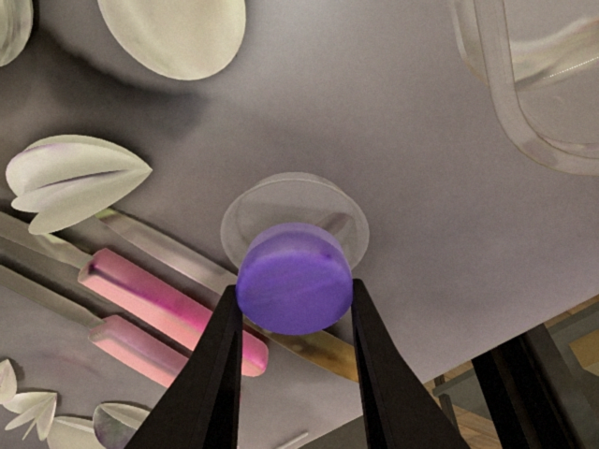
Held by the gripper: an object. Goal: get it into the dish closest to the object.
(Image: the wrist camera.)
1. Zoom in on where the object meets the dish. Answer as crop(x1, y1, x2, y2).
crop(160, 130, 430, 400)
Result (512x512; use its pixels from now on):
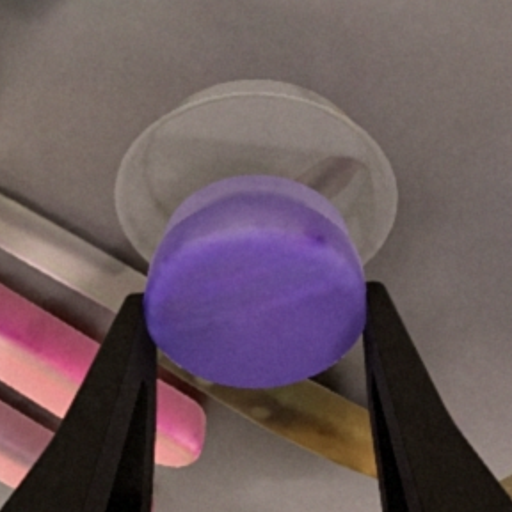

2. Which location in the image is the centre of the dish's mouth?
[256, 208]

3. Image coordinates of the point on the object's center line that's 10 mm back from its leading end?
[255, 285]

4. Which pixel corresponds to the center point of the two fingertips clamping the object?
[256, 301]

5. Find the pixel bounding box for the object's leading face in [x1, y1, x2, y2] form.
[162, 174, 350, 319]

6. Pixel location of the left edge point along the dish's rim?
[122, 204]

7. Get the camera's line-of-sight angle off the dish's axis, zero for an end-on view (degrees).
43 deg

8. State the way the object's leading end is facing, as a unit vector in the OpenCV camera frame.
[0.00, -0.55, 0.84]

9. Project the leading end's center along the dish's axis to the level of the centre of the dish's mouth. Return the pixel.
[257, 207]

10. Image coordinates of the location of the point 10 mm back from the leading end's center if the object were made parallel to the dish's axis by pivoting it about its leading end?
[255, 290]

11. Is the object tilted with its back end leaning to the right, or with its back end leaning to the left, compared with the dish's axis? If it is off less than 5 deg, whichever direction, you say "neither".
neither

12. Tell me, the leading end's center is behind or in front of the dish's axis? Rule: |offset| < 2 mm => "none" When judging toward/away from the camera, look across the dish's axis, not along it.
none

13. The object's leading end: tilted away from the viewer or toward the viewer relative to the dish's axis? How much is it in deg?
Away, 7 deg

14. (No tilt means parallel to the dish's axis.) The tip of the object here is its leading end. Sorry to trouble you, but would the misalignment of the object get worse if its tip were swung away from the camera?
Yes
